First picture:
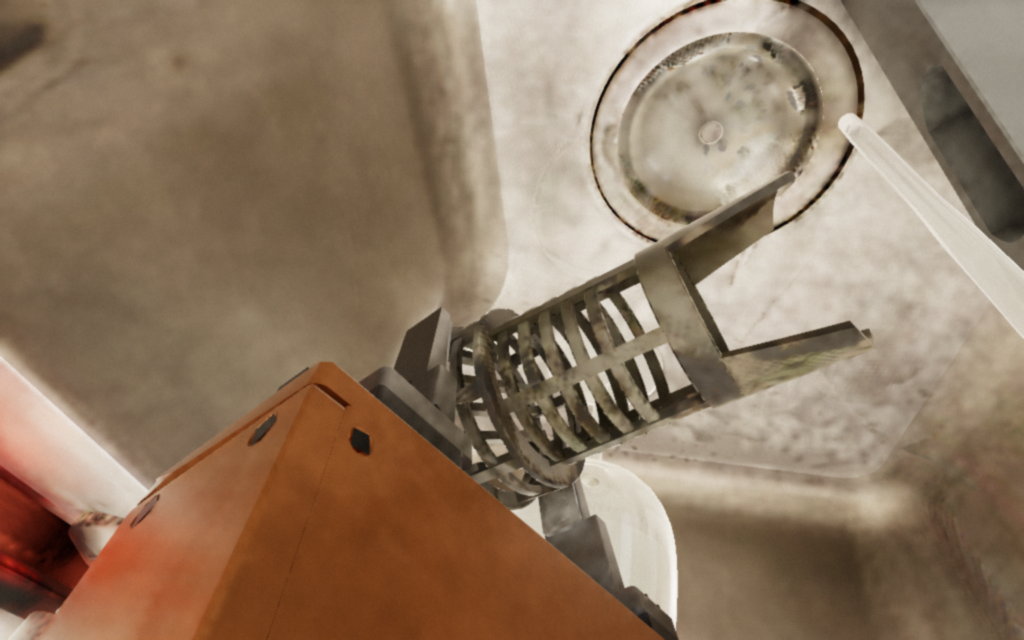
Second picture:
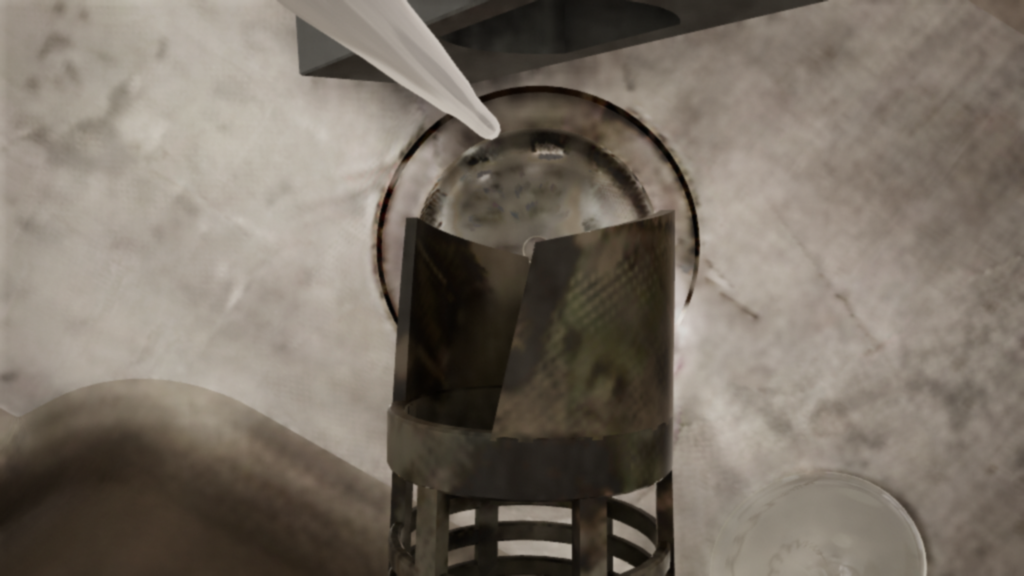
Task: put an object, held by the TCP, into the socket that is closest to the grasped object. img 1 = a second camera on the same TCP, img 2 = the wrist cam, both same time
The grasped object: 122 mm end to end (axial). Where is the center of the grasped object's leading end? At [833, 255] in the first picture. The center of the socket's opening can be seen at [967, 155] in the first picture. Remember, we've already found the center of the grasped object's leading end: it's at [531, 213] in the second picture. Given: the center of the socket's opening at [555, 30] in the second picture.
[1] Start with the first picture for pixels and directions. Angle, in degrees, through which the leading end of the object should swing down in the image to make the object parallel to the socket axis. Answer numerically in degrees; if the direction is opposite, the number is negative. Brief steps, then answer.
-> Leading end at [833, 255]
50 mm back along its center line: [660, 334]
If it were straight, that would be at [659, 321]
The difference has a component of 12.1 px down in the image
At about 3.16 px/mm, that's 12.1 / 3.16 = 3.8 mm
Its rear end leans asin(3.8 / 50) = 4° that way, so its leading end points up in the image
=> +4
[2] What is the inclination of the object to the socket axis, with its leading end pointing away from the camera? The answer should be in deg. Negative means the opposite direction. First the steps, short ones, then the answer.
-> If it were straight, the object would be seen about 88° from end-on
It's seen about 80° from end-on
Its rear end leans 88 - 80 = 8° closer to the camera, so its leading end points farther from the camera
=> +8
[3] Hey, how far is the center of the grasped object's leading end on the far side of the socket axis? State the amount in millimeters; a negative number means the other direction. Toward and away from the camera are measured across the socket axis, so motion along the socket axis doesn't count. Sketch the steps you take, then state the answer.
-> The first picture: leading end at [833, 255], socket at [967, 155]
The second picture: leading end at [531, 213], socket at [555, 30]
Let g be the gap along the axis, d the offset away from the first picture's camera, and s the offset downward in the first picture
s ≈ 11.9 mm
In the first picture it looks 30.9 mm out along the axis: 0.97 g + 0.24 d - 0.01 s = 30.9
In the second picture it looks -4.8 mm across the axis (right is positive): 0.55 d + 0.83 s = -4.8
Solving: g = 38.6 mm, d = -26.7 mm
=> -26.7
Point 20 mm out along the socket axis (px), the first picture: [881, 191]
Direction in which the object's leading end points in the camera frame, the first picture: [0.81, -0.44, -0.40]
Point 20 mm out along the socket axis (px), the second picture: [556, 124]
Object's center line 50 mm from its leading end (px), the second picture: [529, 481]
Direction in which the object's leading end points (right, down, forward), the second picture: [0.01, -1.00, 0.00]
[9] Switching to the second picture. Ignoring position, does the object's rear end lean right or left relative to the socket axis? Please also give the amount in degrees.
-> Left, 1 degree
